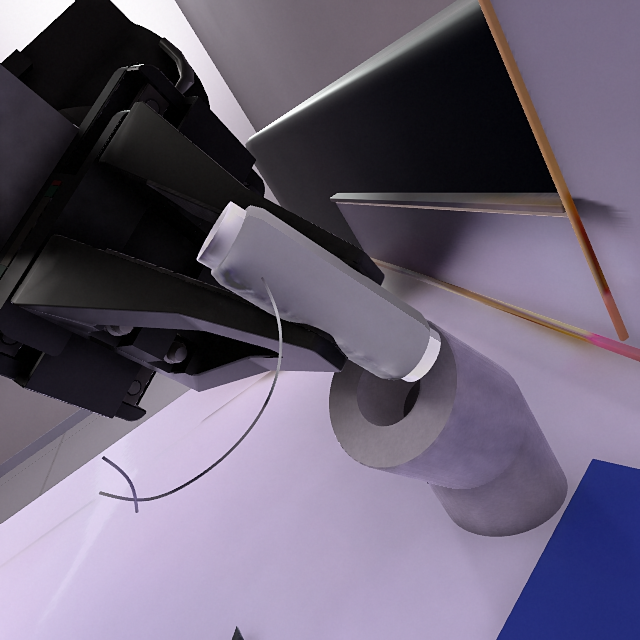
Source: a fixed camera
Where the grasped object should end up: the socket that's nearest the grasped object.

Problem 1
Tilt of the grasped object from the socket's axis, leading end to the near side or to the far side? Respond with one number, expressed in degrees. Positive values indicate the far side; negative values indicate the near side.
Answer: -21

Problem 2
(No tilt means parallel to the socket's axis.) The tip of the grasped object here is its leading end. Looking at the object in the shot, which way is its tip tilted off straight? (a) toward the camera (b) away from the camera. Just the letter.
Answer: a

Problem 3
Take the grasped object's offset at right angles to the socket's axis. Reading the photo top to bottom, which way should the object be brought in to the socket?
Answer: Toward the bottom

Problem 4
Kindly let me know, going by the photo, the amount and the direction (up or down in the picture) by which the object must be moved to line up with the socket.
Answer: Down, 10.9 mm

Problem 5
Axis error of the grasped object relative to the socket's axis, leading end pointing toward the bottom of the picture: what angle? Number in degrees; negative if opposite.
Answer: +4

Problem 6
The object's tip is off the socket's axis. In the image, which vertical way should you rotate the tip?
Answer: Up

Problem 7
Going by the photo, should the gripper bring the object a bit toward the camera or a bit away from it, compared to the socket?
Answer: A bit away from the camera, 7.6 mm.

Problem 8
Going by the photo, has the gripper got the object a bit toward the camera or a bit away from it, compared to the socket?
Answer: A bit toward the camera, 7.6 mm.

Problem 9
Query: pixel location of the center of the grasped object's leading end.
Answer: [420, 356]

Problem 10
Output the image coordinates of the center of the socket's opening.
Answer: [387, 387]

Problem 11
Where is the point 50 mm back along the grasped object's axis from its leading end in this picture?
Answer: [246, 249]

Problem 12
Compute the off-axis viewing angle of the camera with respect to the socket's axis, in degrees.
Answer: 39 degrees

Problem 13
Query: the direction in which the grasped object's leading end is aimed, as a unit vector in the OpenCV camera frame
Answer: [0.81, 0.48, 0.33]

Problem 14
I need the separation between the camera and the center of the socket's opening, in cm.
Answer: 14.0 cm

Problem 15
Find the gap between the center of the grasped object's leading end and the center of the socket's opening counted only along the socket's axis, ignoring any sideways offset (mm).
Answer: 3.0 mm

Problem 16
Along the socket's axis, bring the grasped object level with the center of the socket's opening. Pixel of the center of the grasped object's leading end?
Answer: [427, 359]
